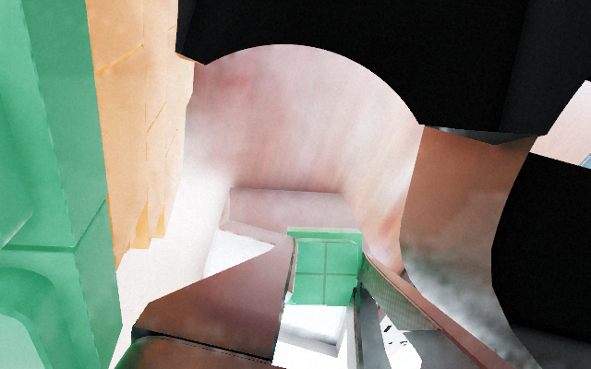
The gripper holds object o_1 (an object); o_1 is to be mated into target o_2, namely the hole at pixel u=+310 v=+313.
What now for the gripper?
Tilt the object's rear end 4° to the left, pivoting on its leading end. Roll it 13° clockwise, as seen from its rear end. Move the object 5.6 mm to the left and 26.2 mm away from the viewer. Then push it straight in.

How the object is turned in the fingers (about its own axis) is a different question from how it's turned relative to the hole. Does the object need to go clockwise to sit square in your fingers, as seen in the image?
Yes

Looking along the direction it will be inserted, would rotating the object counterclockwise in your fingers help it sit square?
No

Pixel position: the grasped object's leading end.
(321, 261)

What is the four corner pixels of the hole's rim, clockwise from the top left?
(283, 267), (358, 288), (337, 358), (265, 337)

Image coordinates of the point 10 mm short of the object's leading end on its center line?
(323, 270)

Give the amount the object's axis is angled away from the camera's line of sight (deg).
20°

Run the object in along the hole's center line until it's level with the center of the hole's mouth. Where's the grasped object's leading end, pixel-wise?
(320, 259)

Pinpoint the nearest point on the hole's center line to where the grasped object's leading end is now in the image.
(310, 317)
